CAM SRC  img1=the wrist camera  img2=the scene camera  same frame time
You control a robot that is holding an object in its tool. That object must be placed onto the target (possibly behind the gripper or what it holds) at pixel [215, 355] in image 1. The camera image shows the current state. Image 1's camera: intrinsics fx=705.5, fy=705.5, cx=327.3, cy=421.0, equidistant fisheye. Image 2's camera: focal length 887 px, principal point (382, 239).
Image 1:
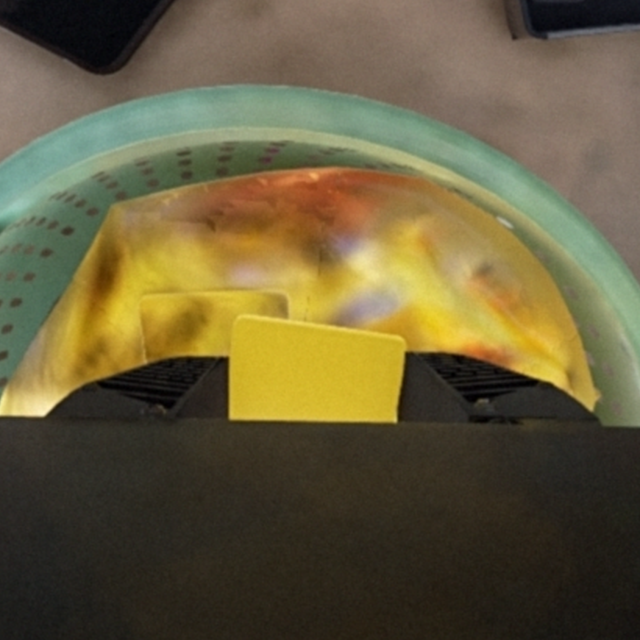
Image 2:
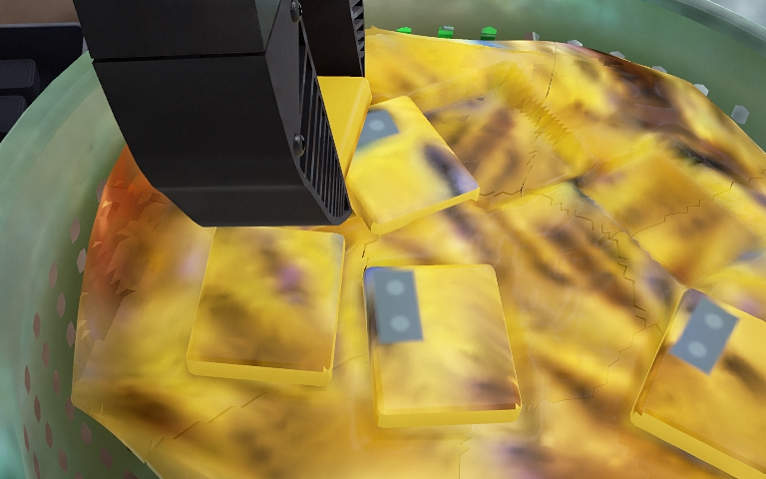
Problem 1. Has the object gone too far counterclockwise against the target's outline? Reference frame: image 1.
No
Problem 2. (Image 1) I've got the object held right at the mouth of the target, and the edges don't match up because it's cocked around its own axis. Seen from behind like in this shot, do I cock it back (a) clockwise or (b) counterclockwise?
b
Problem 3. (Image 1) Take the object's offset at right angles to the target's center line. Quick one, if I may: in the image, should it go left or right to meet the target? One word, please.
left
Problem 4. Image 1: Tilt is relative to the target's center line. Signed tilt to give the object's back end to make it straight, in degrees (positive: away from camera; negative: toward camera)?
+14°
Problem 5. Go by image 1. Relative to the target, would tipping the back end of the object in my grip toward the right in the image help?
Yes
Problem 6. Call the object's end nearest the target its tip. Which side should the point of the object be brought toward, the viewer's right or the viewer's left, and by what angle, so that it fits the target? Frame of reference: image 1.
The viewer's left, 3°
